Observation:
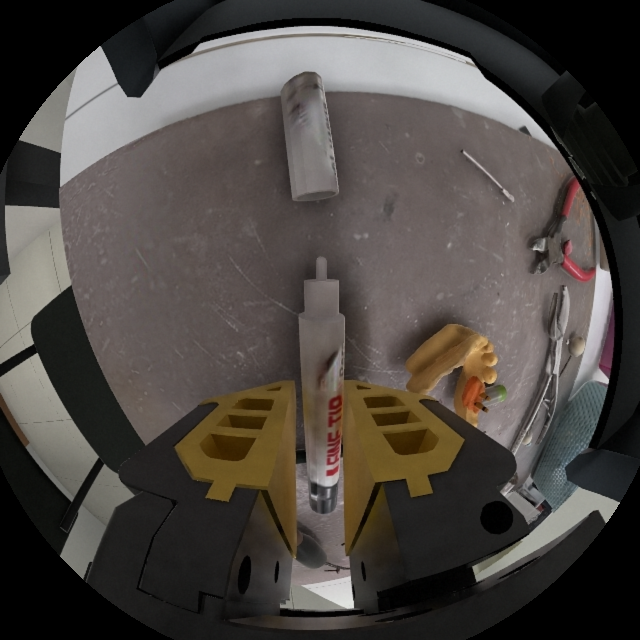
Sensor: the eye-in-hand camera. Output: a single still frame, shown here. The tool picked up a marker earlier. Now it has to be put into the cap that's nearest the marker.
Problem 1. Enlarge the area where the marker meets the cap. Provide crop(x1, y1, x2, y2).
crop(200, 160, 420, 380)
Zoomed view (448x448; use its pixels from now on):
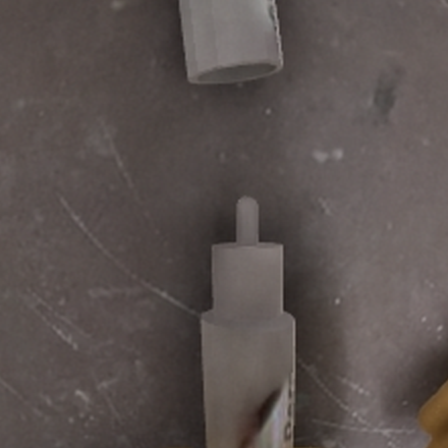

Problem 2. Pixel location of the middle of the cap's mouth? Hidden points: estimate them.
(235,73)

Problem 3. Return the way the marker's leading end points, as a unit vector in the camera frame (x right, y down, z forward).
[-0.01, -0.97, -0.25]

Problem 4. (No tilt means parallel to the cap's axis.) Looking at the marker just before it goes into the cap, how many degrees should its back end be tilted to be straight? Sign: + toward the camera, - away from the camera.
-4.1°

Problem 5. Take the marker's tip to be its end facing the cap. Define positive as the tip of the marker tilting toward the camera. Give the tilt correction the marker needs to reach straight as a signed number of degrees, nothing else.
4.1

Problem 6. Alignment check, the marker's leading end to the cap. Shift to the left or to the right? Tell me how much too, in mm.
0 mm

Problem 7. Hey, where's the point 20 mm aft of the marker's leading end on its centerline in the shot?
(248,323)

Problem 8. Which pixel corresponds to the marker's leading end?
(246,196)

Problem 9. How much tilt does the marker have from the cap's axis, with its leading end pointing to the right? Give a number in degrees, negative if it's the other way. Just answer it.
5.4

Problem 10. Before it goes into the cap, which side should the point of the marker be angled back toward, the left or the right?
It should be angled back toward the left.

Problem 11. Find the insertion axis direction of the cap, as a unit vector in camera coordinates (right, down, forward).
[-0.11, -0.94, -0.31]

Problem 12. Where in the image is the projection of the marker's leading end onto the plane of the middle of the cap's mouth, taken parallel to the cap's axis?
(232,69)

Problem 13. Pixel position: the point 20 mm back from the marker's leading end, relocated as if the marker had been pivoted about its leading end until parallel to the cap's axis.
(259,320)

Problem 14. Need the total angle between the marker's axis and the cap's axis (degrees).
6.8
